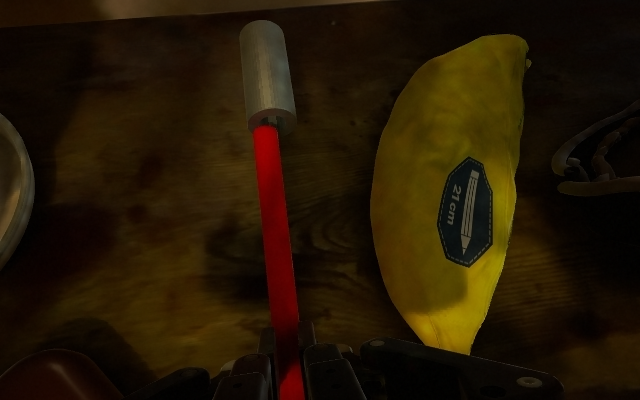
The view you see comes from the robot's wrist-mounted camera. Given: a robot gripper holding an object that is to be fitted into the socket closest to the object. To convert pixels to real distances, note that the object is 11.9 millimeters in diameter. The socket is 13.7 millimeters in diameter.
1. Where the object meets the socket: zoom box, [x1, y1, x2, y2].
[190, 100, 300, 210]
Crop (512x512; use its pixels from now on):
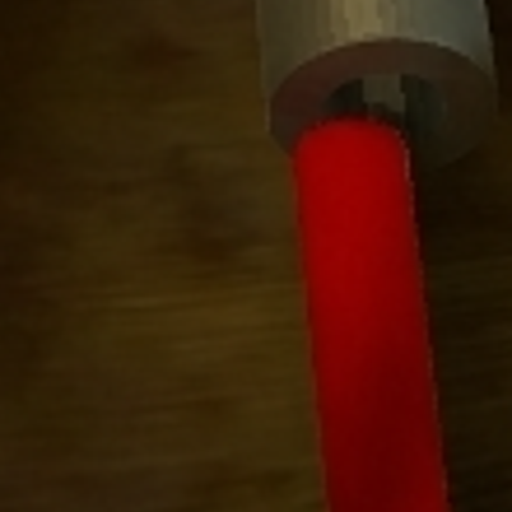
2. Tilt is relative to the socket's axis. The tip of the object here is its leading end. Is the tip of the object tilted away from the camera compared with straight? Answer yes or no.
no
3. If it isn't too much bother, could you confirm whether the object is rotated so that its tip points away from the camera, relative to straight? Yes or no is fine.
No
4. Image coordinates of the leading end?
(347, 133)
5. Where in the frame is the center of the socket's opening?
(383, 113)
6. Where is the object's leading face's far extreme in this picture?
(350, 155)
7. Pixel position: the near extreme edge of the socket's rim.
(379, 72)
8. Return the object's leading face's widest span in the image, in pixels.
105 px
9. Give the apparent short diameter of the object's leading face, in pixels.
47 px
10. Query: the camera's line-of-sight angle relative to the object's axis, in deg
64 degrees
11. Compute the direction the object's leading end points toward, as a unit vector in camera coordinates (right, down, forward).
[-0.13, -0.95, 0.27]
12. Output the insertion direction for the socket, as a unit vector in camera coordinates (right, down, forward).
[-0.15, -0.89, 0.44]
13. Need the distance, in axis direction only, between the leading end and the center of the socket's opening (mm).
2 mm
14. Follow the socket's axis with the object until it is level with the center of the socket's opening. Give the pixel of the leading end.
(345, 115)
